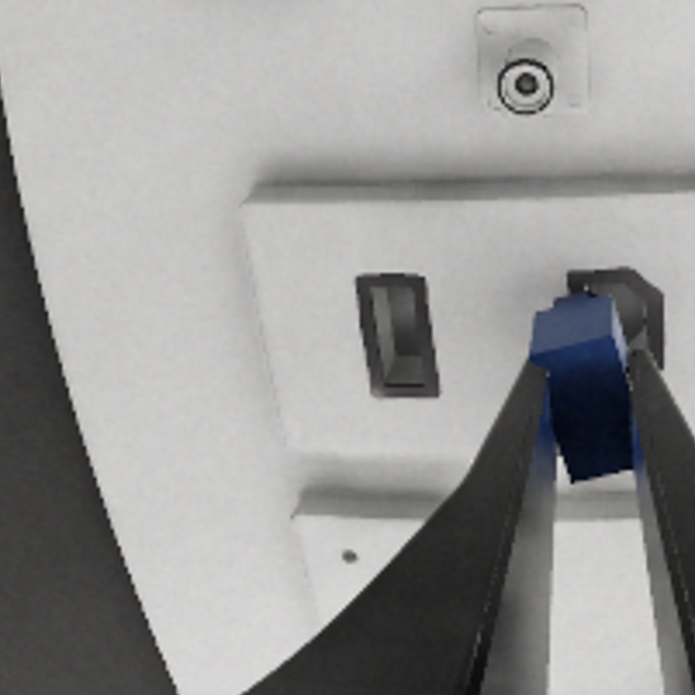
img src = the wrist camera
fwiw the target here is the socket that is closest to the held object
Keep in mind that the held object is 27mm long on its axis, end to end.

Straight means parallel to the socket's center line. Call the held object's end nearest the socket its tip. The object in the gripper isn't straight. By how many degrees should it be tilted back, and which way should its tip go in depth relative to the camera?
7°, tip toward the camera

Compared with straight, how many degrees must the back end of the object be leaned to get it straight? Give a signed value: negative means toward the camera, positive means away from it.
+7°

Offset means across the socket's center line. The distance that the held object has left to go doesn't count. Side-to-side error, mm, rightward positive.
-4.3 mm

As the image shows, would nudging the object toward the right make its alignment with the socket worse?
No

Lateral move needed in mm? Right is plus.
4.3 mm
